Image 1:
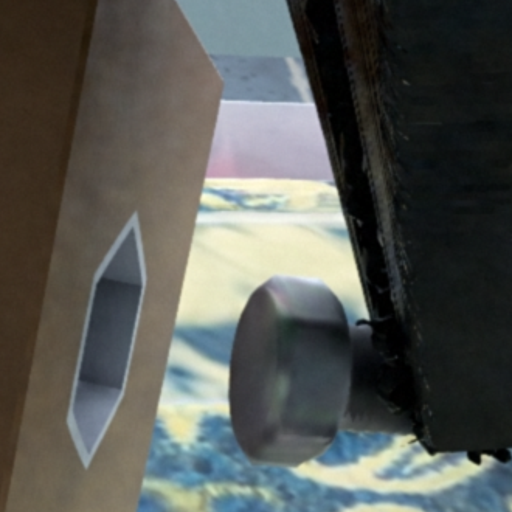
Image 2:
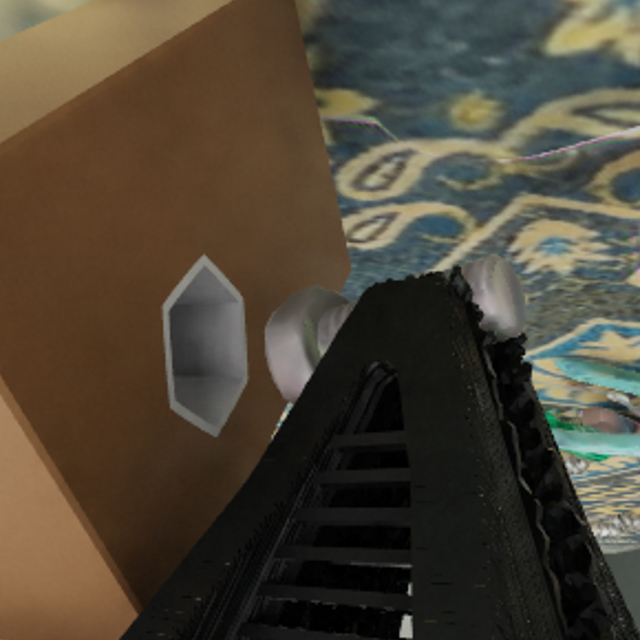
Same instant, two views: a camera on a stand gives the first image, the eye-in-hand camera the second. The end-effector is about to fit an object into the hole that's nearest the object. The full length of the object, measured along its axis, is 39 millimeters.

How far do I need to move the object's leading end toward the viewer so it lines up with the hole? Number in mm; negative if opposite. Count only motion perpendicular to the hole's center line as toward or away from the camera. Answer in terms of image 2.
0.7
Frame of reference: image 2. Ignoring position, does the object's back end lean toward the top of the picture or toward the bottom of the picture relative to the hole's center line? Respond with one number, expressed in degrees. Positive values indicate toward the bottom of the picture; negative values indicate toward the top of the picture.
-14
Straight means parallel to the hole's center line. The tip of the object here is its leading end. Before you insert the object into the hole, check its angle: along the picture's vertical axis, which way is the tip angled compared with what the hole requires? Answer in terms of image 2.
Down
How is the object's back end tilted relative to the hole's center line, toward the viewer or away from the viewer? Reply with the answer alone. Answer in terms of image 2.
Toward
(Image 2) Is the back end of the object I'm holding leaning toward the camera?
Yes.
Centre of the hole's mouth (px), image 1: (110, 342)
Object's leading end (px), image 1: (250, 370)
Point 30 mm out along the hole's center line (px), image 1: (368, 398)
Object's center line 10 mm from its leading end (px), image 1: (335, 376)
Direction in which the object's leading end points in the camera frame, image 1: [-0.99, -0.07, -0.15]
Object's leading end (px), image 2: (303, 357)
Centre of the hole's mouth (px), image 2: (210, 347)
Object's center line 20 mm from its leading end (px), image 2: (402, 327)
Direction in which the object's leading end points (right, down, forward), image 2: [-0.84, 0.24, 0.50]
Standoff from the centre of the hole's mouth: 16.8 mm
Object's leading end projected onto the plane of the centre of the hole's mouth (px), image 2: (212, 356)
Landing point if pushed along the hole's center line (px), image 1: (108, 339)
